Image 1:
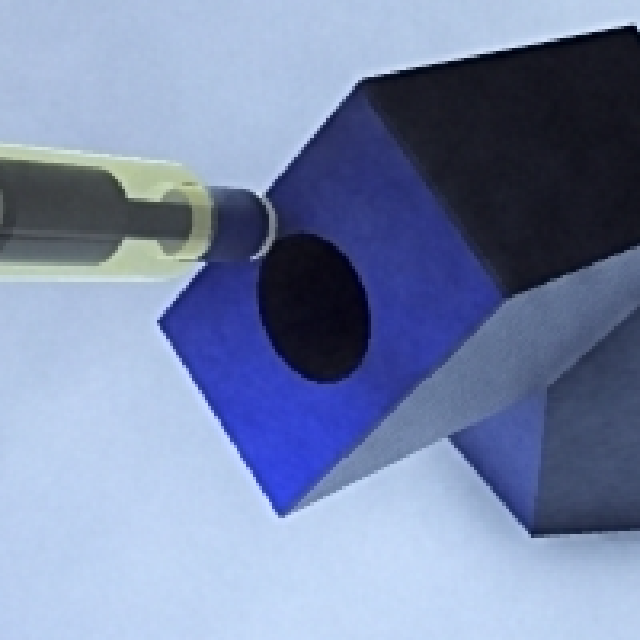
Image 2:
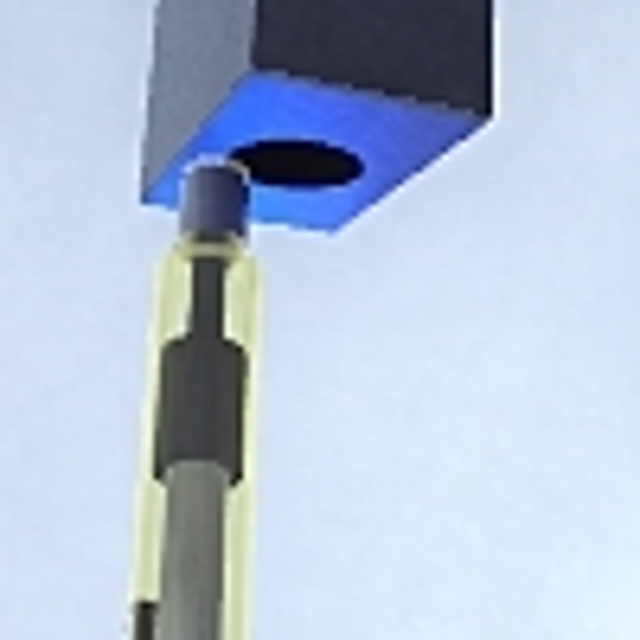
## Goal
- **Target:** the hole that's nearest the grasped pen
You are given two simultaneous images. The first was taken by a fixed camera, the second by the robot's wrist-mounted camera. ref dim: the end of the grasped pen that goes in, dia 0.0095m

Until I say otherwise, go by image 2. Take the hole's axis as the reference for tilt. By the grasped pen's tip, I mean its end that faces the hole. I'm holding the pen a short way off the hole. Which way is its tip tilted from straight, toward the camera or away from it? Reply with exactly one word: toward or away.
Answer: away

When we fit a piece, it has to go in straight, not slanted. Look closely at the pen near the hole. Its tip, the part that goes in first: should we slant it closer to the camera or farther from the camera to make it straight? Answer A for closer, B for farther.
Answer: A

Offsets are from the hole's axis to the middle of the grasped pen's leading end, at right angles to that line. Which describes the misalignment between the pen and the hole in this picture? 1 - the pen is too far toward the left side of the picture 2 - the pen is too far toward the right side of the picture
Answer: 1

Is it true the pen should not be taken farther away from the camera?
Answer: No
